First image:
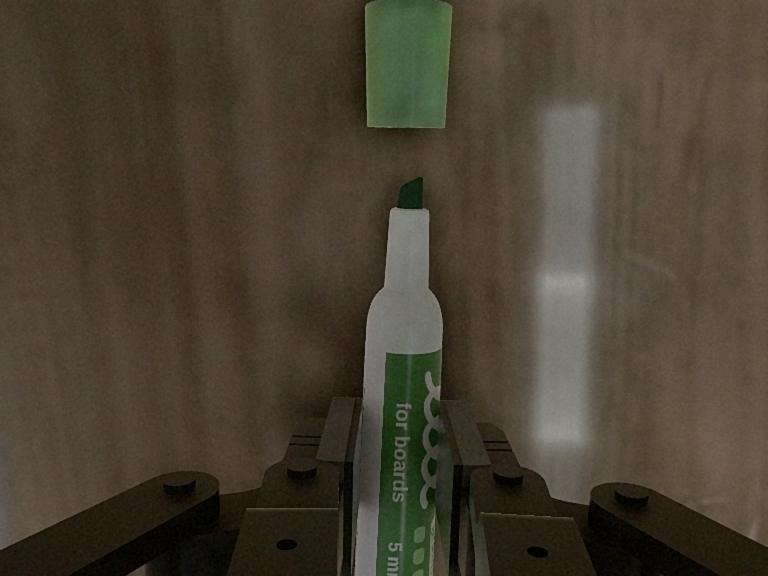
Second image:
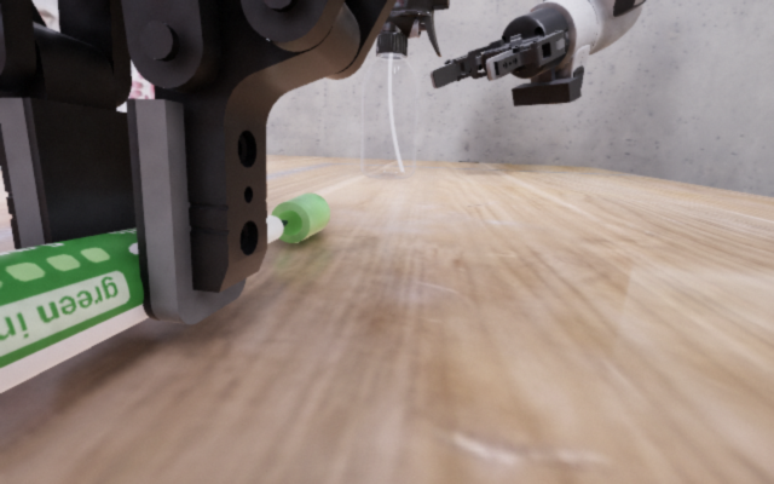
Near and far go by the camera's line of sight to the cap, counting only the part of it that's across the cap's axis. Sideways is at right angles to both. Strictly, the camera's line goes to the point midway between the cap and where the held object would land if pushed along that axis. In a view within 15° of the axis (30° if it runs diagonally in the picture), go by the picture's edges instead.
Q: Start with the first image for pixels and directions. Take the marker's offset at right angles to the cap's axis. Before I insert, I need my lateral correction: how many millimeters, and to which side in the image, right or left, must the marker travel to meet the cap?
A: 2.1 mm, left

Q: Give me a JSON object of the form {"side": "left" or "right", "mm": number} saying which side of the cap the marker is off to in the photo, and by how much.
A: {"side": "right", "mm": 2.1}

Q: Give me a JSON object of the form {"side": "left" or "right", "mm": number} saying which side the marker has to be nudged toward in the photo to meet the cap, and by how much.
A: {"side": "left", "mm": 2.1}

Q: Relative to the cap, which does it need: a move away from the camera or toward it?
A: away

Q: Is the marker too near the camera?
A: Yes

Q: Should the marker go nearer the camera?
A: No

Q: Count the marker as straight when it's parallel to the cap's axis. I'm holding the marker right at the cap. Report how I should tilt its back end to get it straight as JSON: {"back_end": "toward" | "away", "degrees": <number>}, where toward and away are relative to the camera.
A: {"back_end": "away", "degrees": 2}

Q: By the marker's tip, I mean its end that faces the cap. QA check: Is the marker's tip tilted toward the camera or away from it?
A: The tip is tilted 2° away from the camera.

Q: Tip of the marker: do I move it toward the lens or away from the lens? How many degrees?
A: Toward the lens, 2°
